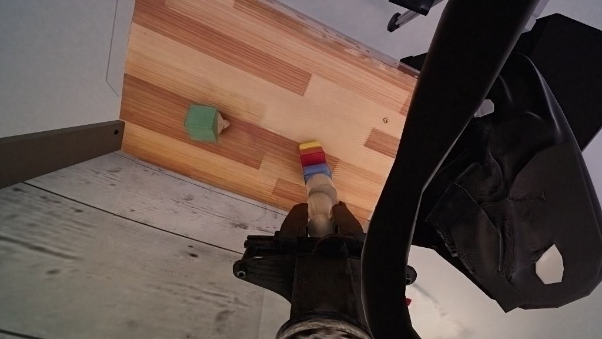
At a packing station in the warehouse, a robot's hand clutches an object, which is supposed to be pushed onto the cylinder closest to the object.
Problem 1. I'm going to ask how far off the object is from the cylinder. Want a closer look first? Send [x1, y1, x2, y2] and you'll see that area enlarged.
[260, 140, 370, 250]
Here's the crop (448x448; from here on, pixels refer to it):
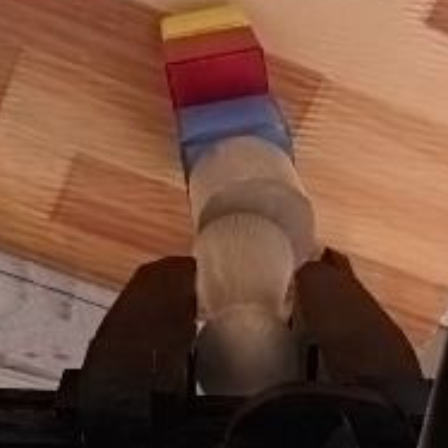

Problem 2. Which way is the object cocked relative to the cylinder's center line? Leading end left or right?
Right

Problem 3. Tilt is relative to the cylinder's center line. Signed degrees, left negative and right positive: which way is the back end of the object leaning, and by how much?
-4°

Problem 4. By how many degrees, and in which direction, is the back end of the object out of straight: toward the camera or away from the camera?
7°, toward the camera

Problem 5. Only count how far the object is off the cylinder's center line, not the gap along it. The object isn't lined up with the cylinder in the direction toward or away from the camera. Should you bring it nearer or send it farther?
Nearer

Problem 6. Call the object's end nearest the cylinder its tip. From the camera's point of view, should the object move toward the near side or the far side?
Toward the near side.
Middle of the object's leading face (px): (242, 260)
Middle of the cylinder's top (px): (256, 232)
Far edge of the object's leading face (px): (254, 306)
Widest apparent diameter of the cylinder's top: 121 px
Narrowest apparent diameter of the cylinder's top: 109 px
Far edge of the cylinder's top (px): (270, 284)
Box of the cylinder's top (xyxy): [195, 175, 316, 285]
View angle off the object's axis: 22°
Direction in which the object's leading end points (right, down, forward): [0.06, -0.23, 0.97]
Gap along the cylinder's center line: 0.0033 m
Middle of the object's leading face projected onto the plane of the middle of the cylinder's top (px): (240, 254)
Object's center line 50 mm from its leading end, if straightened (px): (272, 383)
